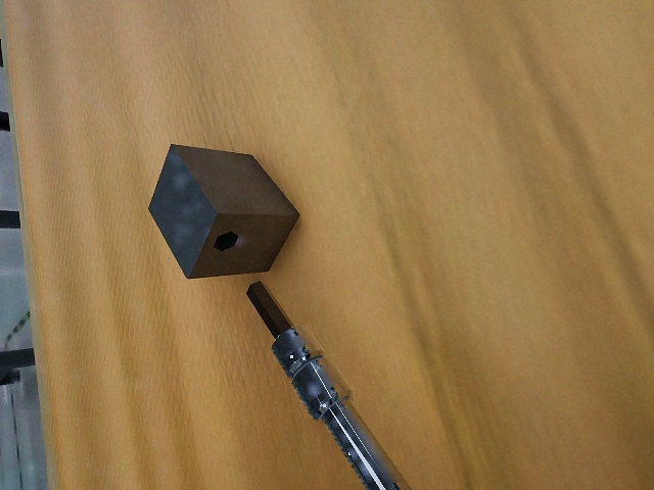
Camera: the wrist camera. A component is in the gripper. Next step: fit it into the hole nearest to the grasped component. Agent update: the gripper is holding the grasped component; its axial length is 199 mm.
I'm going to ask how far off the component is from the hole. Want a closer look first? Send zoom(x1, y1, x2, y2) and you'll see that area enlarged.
zoom(140, 180, 320, 360)
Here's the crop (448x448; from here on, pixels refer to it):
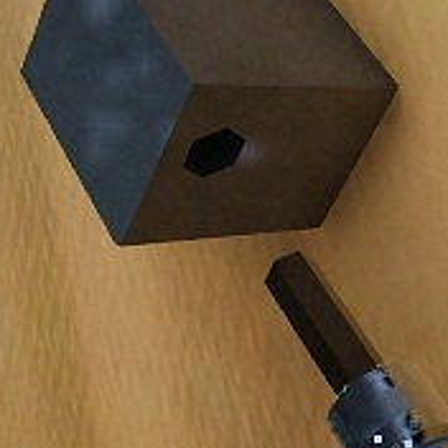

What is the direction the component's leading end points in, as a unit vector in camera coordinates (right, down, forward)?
[-0.54, -0.63, 0.56]

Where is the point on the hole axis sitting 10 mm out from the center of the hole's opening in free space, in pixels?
(247, 203)

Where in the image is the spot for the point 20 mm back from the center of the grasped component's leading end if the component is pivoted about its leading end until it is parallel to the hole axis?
(364, 386)

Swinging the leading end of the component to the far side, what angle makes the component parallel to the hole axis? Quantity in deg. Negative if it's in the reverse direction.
-4.4

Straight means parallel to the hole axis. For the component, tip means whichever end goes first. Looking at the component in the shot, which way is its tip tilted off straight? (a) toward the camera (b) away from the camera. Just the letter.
b

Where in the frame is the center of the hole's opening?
(214, 153)

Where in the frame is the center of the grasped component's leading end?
(286, 266)

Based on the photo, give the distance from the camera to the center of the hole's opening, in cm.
15.5 cm

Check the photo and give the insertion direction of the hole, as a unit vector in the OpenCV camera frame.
[-0.55, -0.67, 0.50]

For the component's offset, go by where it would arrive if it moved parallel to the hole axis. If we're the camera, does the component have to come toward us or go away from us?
toward us

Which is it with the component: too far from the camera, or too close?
Too far from the camera, 2.1 mm.

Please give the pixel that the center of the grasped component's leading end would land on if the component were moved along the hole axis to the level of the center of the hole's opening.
(218, 162)
